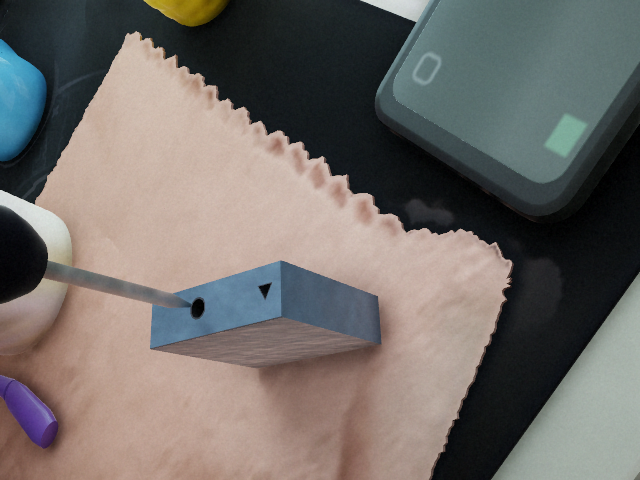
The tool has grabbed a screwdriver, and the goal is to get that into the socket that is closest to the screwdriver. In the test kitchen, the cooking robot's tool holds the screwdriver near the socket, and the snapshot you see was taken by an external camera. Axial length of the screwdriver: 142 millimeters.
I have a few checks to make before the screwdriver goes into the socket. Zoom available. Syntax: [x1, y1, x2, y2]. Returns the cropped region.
[80, 250, 220, 390]
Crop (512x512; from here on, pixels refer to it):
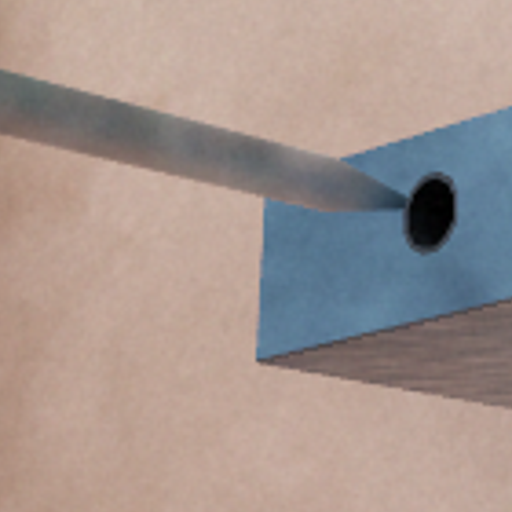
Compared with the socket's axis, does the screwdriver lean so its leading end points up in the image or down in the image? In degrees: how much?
1 degree up
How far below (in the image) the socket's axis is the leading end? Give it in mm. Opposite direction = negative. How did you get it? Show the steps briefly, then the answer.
Leading end at (401, 202), socket at (430, 213)
Gap along the axis ≈ 3.3 mm
Pushed straight in, it lands at (433, 210)
Its miss has a component of 3.5 px up in the image
Scale that way ≈ 13.31 px/mm
Offset = 3.5 / 13.31 = 0.3 mm
So: -0.3
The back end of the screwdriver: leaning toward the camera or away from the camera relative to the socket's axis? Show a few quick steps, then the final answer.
If it were straight, the screwdriver would be seen about 50° from end-on
It's seen about 43° from end-on
Its back end leans 50 - 43 = 7° toward the camera, so its leading end points away from the camera
So: toward
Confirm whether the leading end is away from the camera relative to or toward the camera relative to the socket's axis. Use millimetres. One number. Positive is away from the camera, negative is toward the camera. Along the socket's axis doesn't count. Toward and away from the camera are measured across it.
-0.3
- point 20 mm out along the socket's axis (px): (217, 159)
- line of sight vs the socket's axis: 49 degrees
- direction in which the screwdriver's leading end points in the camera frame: [0.51, 0.23, 0.83]
